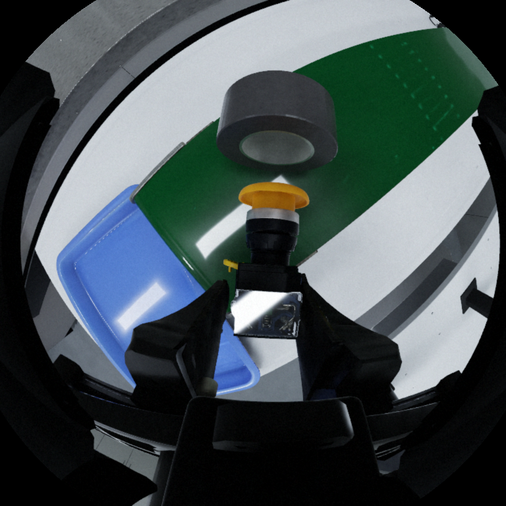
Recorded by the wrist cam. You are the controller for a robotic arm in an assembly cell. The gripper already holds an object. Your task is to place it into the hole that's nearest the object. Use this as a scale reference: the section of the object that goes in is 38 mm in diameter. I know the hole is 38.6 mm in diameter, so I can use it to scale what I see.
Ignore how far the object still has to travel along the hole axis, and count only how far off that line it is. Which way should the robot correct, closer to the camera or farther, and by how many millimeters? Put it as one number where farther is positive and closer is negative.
-4 mm

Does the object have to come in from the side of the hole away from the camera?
Yes

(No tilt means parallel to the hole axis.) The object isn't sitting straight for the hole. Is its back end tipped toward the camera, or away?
Toward
